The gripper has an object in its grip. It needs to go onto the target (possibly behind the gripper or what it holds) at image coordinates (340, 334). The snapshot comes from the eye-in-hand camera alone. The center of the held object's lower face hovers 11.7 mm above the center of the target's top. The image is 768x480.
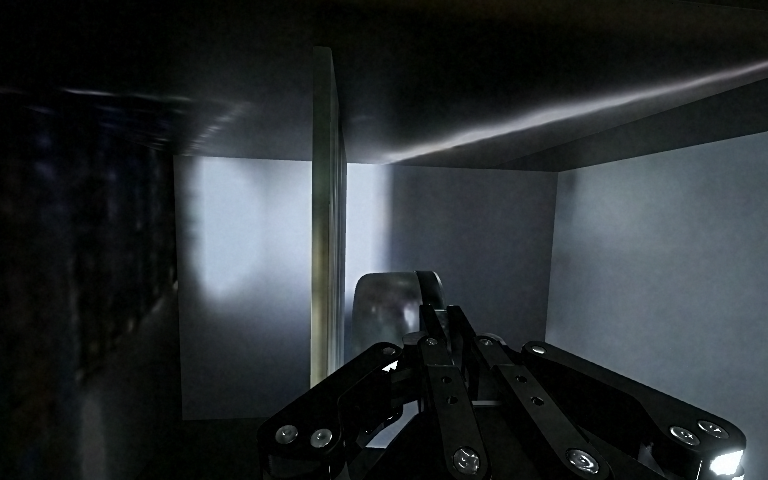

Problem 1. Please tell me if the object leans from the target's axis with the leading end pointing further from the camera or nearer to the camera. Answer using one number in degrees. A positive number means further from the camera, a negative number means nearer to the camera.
5

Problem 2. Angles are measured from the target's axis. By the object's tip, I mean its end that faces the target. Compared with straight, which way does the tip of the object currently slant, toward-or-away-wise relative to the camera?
Away from the camera

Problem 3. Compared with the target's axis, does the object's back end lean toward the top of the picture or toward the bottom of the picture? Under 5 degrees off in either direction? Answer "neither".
neither

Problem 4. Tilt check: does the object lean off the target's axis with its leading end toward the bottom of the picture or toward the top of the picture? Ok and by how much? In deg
1 degree up

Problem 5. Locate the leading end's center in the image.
[355, 352]

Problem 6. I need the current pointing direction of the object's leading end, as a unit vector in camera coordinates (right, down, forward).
[-1.00, -0.01, -0.02]

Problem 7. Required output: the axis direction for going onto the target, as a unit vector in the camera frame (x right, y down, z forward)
[-0.99, -0.02, -0.10]

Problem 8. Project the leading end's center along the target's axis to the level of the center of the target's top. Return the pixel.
[339, 352]

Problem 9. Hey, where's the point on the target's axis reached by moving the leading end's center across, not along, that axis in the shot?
[355, 334]
